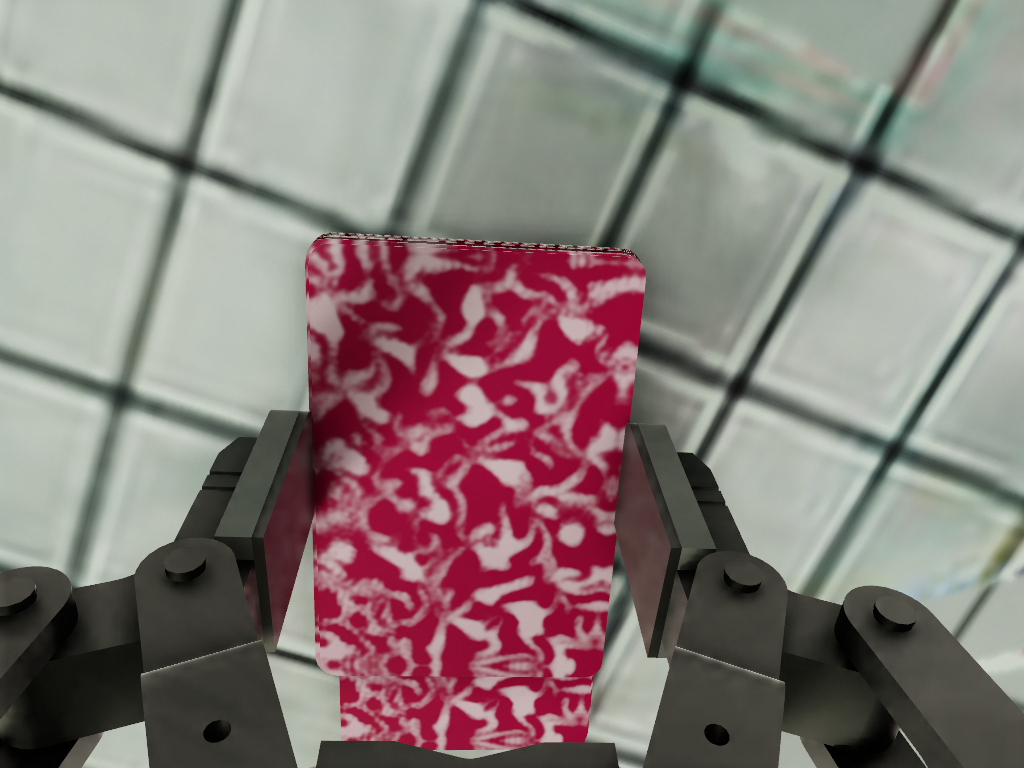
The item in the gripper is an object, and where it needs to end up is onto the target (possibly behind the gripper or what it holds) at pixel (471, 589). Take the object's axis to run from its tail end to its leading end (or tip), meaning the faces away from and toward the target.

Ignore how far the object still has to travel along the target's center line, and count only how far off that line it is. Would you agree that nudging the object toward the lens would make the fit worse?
Yes
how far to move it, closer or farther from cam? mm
farther, 33.0 mm
